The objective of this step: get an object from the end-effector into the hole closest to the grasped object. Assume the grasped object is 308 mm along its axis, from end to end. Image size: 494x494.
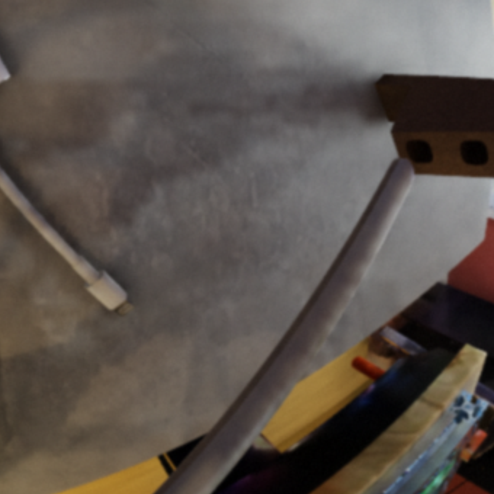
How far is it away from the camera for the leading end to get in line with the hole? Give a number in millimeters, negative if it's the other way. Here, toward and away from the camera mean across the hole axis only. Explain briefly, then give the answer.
Leading end at (403, 168), hole at (419, 151)
Gap along the axis ≈ 15.6 mm
Pushed straight in, it lands at (414, 141)
Its miss has a component of 7.2 px closer to the camera
Scale that way ≈ 1.72 px/mm
Offset = 7.2 / 1.72 = 4.2 mm
Answer: 4.2
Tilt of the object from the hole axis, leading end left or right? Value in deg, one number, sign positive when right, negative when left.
4
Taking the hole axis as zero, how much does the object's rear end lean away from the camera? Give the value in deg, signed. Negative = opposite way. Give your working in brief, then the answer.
Leading end at (403, 168)
50 mm back along its center line: (347, 264)
If it were straight, that would be at (353, 278)
The difference has a component of 8.1 px closer to the camera
At about 1.38 px/mm, that's 8.1 / 1.38 = 5.9 mm
Its rear end leans asin(5.9 / 50) = 7° that way, so its leading end points farther from the camera
Answer: -7
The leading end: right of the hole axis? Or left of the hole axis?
Left
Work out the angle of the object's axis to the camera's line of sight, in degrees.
42
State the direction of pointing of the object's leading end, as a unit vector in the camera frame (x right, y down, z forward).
[0.64, -0.60, 0.49]
